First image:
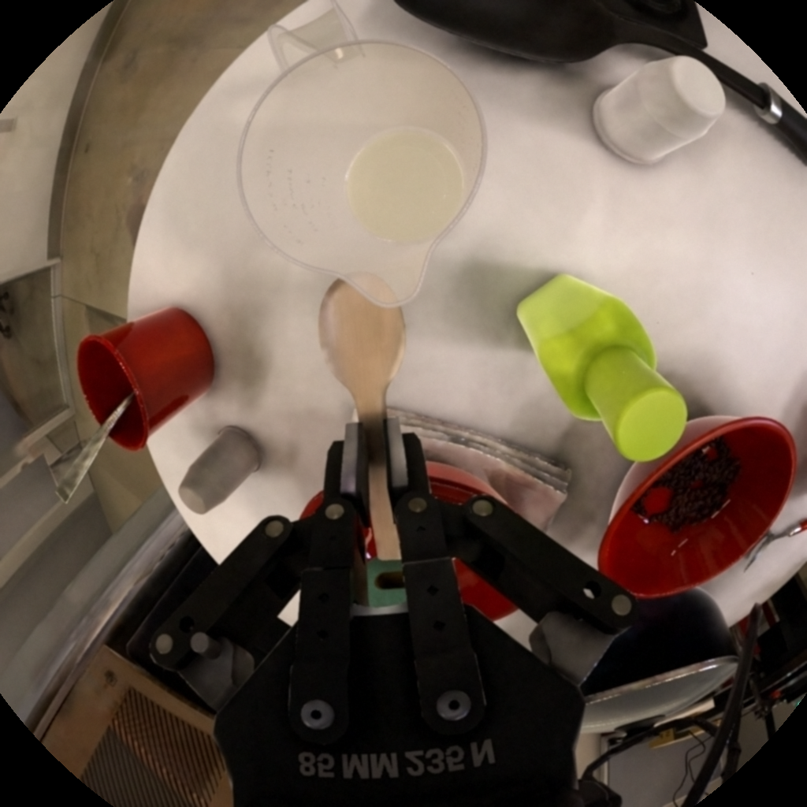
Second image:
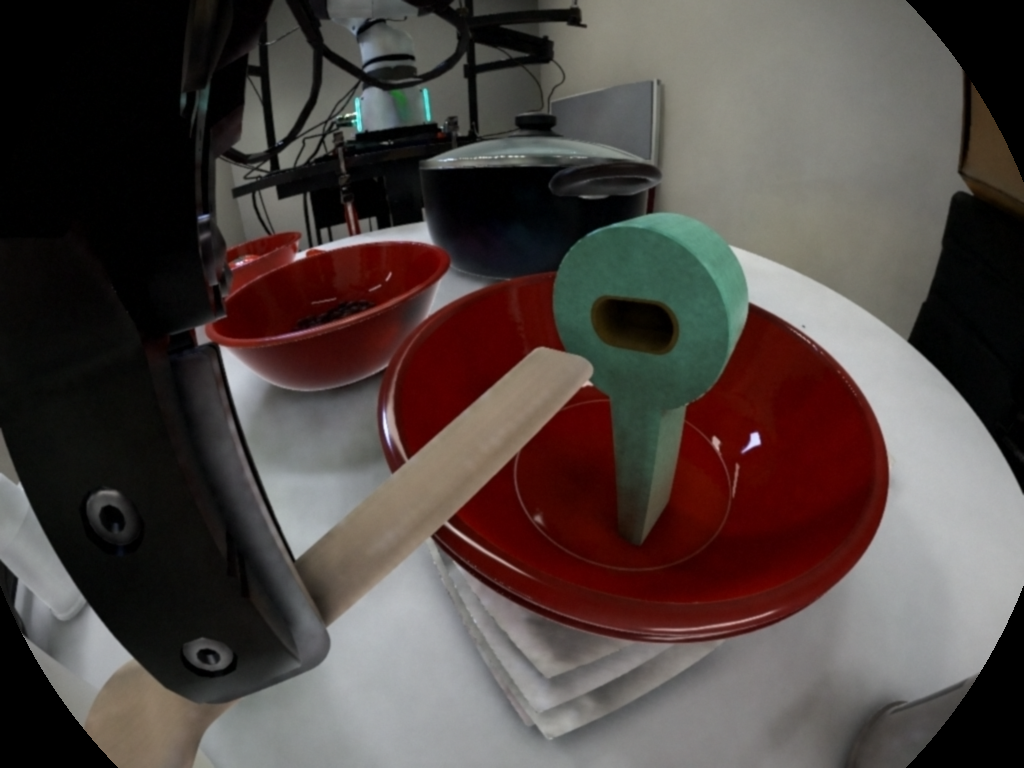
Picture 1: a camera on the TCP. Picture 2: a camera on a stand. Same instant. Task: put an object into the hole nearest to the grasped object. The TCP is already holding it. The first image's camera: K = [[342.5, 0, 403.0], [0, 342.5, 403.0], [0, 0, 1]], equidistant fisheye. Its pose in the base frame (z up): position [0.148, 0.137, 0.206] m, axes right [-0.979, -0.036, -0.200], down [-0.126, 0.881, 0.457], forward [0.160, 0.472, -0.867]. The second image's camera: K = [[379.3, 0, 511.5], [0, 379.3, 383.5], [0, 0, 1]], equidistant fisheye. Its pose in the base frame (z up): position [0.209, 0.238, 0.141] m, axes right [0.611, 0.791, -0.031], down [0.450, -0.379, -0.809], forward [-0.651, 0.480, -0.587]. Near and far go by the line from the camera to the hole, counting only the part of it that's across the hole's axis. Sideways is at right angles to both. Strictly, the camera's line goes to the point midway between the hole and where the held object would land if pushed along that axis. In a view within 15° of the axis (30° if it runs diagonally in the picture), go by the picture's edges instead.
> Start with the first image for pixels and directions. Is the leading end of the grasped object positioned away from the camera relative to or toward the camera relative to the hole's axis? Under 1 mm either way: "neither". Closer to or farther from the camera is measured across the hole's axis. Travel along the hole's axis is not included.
Toward
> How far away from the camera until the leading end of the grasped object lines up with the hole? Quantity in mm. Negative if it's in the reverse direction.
2.0
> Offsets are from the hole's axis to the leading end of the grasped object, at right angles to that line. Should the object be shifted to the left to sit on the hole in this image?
Yes
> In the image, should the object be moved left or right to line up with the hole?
Left
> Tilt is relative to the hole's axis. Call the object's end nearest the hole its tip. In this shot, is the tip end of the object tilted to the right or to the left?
It's tilted to the left.
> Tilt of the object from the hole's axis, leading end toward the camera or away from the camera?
Toward
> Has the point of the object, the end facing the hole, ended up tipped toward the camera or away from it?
Toward the camera
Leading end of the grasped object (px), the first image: [391, 557]
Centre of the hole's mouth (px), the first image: [393, 580]
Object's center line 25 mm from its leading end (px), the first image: [385, 517]
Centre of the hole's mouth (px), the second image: [632, 324]
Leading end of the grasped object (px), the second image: [565, 359]
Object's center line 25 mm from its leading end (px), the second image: [461, 454]
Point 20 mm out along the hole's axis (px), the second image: [584, 364]
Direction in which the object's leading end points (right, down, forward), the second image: [0.67, -0.58, 0.47]
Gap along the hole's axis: 21.8 mm
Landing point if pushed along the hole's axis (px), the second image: [620, 317]
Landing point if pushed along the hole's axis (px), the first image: [398, 581]
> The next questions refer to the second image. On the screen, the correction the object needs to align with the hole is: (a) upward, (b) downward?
(b) downward
